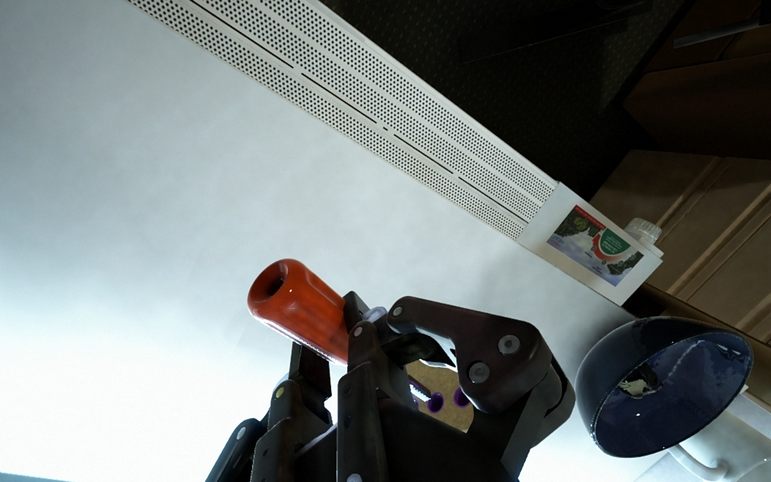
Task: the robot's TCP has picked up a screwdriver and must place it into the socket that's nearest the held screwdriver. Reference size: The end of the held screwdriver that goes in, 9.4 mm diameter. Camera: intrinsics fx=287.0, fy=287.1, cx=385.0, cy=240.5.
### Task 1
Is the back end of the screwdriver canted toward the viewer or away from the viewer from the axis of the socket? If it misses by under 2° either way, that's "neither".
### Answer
Toward
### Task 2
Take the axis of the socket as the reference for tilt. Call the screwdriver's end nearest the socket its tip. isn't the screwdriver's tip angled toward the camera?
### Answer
no
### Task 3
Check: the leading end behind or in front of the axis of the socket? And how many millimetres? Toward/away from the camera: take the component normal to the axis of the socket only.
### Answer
0.9 mm behind
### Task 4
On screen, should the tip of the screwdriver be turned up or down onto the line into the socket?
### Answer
down
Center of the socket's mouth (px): [435, 402]
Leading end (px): [430, 398]
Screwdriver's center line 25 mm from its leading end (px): [419, 389]
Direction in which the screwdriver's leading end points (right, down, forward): [0.47, 0.61, 0.63]
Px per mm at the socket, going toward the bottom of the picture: 1.2
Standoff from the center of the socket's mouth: 6.5 mm
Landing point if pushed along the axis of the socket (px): [435, 401]
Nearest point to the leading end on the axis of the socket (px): [431, 399]
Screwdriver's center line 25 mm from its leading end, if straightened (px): [413, 383]
